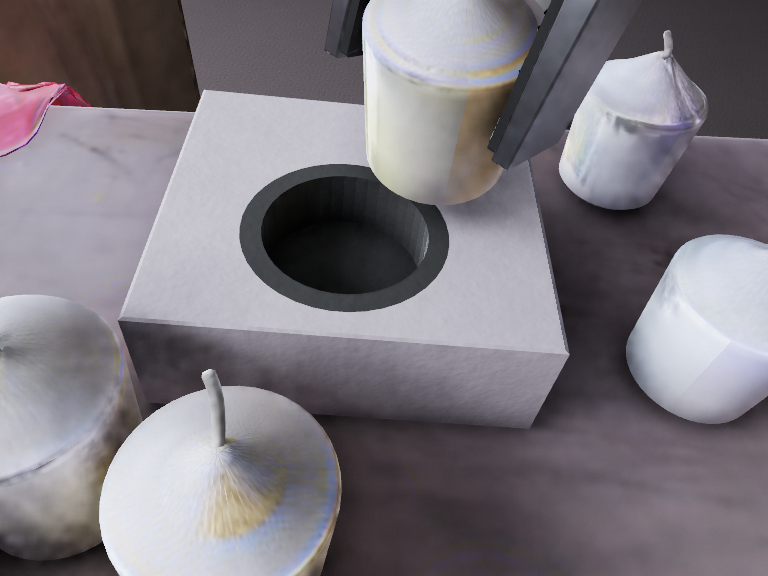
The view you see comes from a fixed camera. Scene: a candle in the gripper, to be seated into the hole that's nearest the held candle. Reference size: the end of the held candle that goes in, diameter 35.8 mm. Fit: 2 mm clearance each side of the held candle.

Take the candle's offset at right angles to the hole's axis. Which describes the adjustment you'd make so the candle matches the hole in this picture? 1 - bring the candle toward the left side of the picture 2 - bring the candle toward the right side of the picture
1
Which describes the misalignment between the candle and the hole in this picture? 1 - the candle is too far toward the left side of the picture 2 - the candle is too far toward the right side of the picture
2
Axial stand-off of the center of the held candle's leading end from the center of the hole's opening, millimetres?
9.5 mm
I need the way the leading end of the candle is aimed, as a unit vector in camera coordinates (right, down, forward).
[-0.04, 0.53, 0.85]
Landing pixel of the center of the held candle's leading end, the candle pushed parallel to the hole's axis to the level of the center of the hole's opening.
(429, 186)
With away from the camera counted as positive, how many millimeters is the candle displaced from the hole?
20.3 mm
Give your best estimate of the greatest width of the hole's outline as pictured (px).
168
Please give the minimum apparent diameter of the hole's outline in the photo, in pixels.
117
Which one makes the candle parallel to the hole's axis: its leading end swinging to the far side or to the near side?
near side
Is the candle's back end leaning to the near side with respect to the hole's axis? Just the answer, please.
yes
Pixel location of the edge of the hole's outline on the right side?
(428, 241)
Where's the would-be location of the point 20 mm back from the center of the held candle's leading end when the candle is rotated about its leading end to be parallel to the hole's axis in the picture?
(448, 85)
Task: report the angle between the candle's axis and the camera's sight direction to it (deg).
44.0
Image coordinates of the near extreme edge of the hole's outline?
(333, 293)
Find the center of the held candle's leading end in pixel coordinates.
(434, 156)
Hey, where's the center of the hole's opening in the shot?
(345, 230)
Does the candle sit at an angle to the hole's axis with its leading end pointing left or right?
right
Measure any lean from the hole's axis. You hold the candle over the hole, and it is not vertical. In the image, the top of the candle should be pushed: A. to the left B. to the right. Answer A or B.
B
